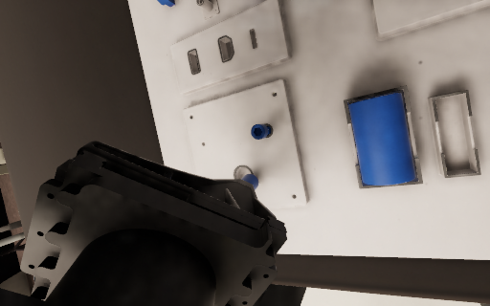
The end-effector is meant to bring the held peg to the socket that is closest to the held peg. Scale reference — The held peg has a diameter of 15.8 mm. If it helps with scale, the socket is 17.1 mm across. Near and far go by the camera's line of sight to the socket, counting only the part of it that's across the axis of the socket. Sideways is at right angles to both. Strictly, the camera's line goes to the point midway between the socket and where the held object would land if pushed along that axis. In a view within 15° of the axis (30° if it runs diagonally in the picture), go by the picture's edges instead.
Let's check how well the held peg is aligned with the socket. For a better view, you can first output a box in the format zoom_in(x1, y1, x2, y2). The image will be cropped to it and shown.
zoom_in(200, 120, 300, 220)
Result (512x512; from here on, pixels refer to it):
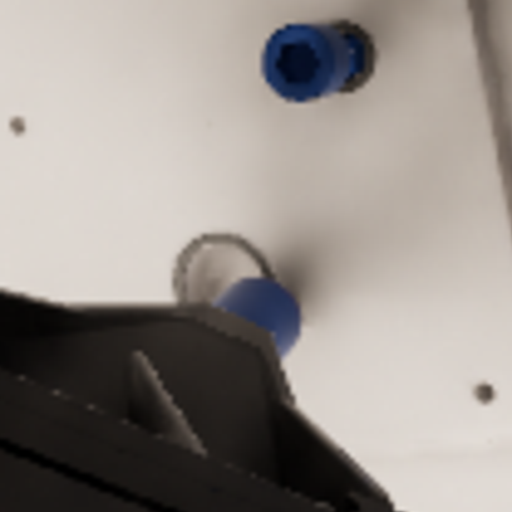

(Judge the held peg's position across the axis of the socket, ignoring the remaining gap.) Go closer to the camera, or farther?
Farther.

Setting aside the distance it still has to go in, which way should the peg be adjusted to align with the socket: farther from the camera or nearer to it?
Farther

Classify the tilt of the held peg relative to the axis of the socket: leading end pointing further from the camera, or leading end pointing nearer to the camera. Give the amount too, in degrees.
Unclear from this view: probably between 3 deg nearer and 25 deg further. I'd look again from closer, or from another side.

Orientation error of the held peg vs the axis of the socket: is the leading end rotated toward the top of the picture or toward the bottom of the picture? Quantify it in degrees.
Can't tell exactly from this view: somewhere between 11 deg up and 17 deg down. A closer look or another angle would help.

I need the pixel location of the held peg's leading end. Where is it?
(260, 318)

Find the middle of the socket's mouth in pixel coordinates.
(223, 288)

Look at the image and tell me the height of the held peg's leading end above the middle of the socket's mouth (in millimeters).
5.8

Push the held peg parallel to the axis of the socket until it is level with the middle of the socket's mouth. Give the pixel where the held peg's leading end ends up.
(273, 310)
